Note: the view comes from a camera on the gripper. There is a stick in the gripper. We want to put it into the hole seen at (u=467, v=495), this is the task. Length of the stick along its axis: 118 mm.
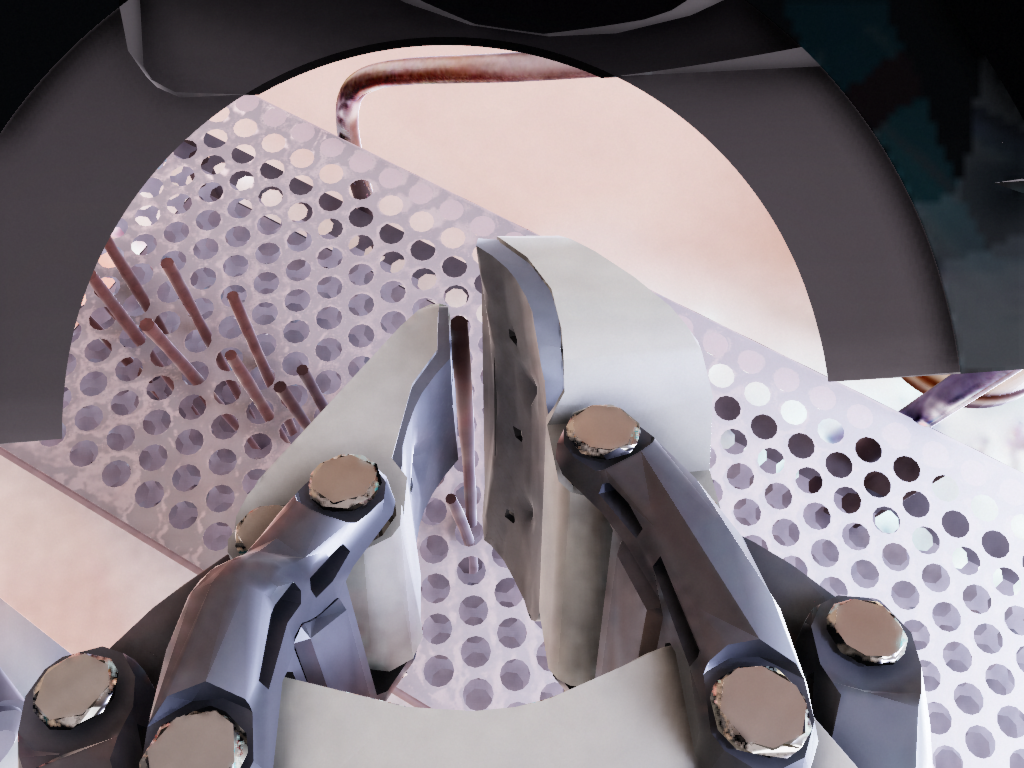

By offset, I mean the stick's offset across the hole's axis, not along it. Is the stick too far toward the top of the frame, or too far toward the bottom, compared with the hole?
Too far toward the bottom

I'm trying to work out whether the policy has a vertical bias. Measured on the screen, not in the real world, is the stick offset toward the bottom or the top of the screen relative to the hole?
Bottom
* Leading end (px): (471, 522)
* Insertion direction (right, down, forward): [-0.03, 0.40, 0.92]
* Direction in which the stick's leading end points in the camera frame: [-0.03, 0.40, 0.91]
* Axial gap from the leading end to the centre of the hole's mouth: 4 mm
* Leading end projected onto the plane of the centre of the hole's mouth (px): (471, 525)
